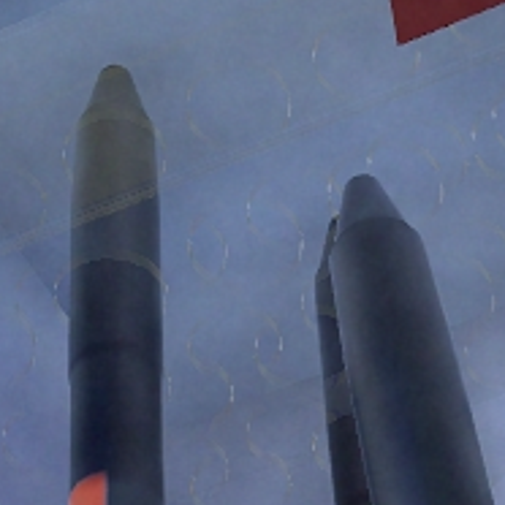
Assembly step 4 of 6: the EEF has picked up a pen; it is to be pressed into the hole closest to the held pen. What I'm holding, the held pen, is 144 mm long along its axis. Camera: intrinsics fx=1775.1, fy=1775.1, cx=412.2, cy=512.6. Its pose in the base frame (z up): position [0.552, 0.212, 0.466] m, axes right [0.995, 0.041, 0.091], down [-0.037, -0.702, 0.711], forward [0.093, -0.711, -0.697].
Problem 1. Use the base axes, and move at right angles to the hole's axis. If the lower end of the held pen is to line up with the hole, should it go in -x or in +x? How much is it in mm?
+x, 3.2 mm

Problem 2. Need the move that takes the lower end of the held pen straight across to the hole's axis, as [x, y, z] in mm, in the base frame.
[3.2, -4.2, 0.0]

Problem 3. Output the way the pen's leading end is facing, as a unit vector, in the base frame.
[-0.06, -0.01, -1.00]

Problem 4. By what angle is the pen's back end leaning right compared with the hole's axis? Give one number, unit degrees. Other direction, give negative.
3

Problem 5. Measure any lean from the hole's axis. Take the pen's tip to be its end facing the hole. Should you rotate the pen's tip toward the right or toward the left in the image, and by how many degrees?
Toward the right, 3°

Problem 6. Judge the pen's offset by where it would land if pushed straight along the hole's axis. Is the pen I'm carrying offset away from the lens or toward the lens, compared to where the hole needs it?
It's offset toward the lens.

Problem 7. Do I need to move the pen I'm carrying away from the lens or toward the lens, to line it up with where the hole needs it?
I need to move it away from the lens.
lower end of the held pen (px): (361, 183)
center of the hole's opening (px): (386, 194)
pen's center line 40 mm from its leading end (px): (416, 432)
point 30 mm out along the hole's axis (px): (410, 371)
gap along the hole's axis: 3.7 mm
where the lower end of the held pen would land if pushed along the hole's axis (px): (358, 163)
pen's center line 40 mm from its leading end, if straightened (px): (392, 435)
